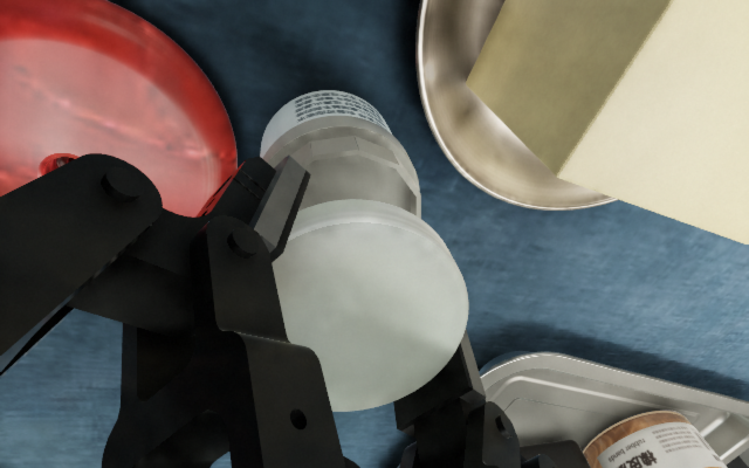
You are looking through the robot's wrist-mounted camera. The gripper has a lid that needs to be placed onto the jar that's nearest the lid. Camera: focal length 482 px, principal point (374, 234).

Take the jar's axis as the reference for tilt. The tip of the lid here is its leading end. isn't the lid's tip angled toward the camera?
no

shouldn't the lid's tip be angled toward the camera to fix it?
yes

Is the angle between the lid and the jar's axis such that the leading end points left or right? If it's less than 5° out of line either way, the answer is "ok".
ok

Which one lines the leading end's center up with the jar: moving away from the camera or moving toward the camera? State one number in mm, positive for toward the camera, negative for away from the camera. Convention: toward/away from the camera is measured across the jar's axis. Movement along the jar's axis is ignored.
2.0

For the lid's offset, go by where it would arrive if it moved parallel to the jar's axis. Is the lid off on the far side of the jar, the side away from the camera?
Yes

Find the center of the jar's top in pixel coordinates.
(344, 224)

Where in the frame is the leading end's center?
(349, 299)

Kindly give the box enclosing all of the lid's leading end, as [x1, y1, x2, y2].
[235, 198, 455, 381]

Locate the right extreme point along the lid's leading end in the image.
(455, 276)

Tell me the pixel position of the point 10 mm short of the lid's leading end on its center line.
(353, 325)

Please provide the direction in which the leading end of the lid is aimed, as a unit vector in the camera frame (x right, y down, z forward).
[-0.14, -0.47, 0.87]

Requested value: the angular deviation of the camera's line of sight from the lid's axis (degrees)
36°

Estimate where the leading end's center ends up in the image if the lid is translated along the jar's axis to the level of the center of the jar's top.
(335, 231)

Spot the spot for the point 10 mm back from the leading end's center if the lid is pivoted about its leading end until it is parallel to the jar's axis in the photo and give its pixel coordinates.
(355, 329)
